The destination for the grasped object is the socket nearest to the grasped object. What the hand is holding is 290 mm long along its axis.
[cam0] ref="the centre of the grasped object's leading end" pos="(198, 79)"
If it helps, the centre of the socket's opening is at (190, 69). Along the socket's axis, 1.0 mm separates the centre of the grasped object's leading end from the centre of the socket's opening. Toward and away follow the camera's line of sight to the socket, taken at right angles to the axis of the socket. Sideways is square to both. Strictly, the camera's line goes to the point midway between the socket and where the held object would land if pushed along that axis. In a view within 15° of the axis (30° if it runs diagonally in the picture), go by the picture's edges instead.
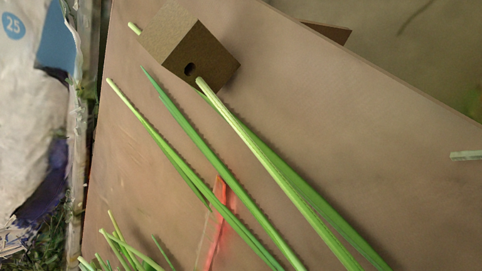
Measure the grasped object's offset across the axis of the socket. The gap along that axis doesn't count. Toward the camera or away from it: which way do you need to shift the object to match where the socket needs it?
Toward

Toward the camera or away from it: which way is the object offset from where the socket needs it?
Away

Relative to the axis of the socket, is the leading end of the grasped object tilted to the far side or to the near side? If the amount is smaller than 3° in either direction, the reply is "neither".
Far side
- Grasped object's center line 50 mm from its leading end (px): (240, 130)
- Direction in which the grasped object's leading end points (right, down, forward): [-0.49, -0.60, 0.63]
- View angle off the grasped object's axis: 37.7°
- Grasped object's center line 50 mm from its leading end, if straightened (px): (253, 132)
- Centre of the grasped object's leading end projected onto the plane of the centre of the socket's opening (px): (197, 78)
